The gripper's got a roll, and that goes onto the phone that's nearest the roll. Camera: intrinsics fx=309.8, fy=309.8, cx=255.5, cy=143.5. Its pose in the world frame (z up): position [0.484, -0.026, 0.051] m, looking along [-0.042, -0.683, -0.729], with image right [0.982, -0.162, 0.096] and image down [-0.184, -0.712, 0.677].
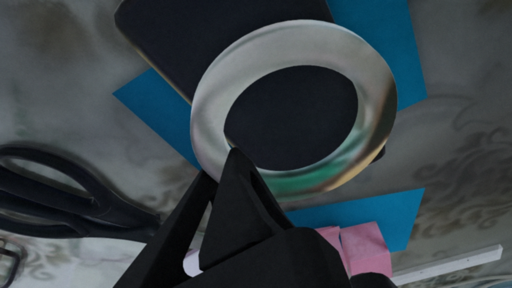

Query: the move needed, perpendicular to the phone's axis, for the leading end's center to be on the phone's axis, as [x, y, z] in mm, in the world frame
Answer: [-0.5, -6.9, 0.0]

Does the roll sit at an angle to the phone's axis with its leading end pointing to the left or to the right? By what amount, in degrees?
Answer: Left, 2°

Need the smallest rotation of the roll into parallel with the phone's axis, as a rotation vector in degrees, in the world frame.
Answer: [4, -2, 0]

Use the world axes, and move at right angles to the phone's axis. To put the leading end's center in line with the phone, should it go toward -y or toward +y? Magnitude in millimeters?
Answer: -y, 7 mm

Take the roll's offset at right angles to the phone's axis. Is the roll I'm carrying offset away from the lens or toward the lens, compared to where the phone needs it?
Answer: It's offset toward the lens.

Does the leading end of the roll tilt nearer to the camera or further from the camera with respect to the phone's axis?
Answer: Further

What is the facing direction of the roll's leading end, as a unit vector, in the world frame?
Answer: [-0.04, -0.07, -1.00]

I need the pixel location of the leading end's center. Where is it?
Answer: (291, 121)

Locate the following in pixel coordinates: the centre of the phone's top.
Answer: (283, 103)

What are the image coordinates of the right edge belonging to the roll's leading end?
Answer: (388, 90)

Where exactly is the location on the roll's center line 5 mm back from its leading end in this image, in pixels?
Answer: (293, 127)

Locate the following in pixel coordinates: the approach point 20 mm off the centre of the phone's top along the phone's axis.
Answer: (290, 127)

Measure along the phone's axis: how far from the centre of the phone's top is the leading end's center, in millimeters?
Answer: 24 mm

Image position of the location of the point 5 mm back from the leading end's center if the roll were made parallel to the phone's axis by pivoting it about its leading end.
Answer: (293, 127)

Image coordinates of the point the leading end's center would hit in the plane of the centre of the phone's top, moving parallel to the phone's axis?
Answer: (283, 93)
